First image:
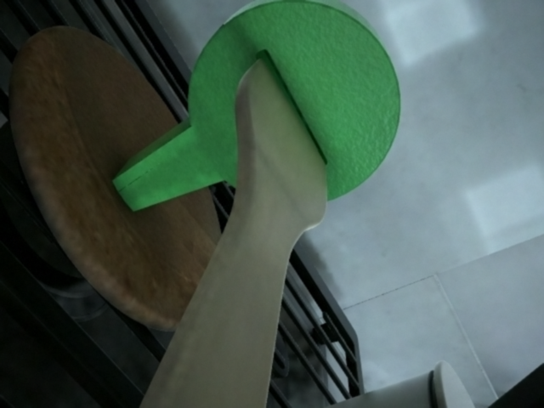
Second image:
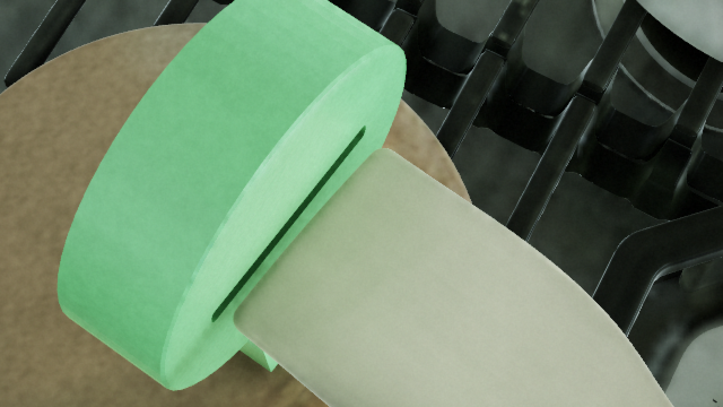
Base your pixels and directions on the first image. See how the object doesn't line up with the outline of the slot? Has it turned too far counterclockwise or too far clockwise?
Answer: counterclockwise

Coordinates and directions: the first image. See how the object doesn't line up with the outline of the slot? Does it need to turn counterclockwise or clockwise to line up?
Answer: clockwise

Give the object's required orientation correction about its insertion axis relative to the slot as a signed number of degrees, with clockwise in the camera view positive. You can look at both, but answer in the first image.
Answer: 3°

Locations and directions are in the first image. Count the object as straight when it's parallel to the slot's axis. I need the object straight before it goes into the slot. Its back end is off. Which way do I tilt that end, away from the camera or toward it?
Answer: Away from the camera.

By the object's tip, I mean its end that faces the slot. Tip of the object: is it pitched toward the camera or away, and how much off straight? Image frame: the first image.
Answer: Away, 3°
